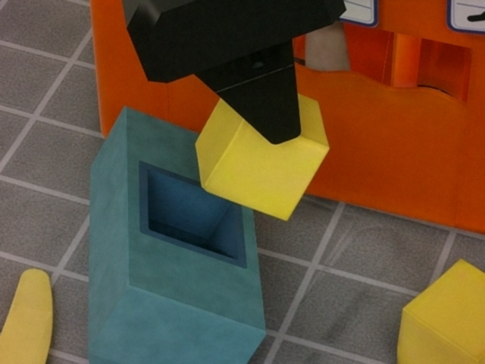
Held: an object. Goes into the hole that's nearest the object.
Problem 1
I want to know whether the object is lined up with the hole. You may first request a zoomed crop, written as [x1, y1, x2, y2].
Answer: [90, 100, 340, 350]
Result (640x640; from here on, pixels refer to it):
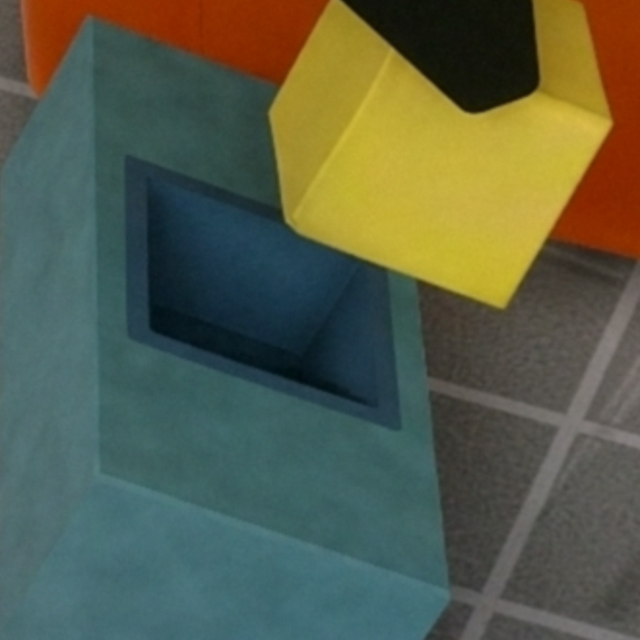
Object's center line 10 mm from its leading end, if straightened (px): (415, 160)

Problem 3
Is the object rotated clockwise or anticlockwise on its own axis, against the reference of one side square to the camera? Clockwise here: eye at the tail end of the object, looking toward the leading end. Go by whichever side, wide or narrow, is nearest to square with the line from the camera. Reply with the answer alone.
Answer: Anticlockwise
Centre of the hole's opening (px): (260, 291)
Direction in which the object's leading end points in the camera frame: [-0.44, 0.81, 0.40]

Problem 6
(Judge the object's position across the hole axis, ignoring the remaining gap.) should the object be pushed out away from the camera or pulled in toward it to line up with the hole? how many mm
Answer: pulled in toward the camera, 3 mm
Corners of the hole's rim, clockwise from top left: (144, 174), (365, 254), (380, 411), (149, 331)
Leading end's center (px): (383, 211)

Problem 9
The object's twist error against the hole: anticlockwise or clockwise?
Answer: The twist error is clockwise.

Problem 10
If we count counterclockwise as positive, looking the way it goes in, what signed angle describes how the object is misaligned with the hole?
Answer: -2°

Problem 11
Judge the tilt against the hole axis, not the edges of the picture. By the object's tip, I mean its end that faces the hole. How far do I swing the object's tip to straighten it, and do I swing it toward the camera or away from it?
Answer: 8°, away from the camera

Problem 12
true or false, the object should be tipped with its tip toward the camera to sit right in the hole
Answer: false
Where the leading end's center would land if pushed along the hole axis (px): (320, 313)
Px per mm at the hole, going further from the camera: 3.8
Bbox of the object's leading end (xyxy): [264, 112, 506, 314]

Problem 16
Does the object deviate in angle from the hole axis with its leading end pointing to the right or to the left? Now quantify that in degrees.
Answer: 3 degrees right
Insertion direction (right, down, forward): [-0.45, 0.72, 0.52]
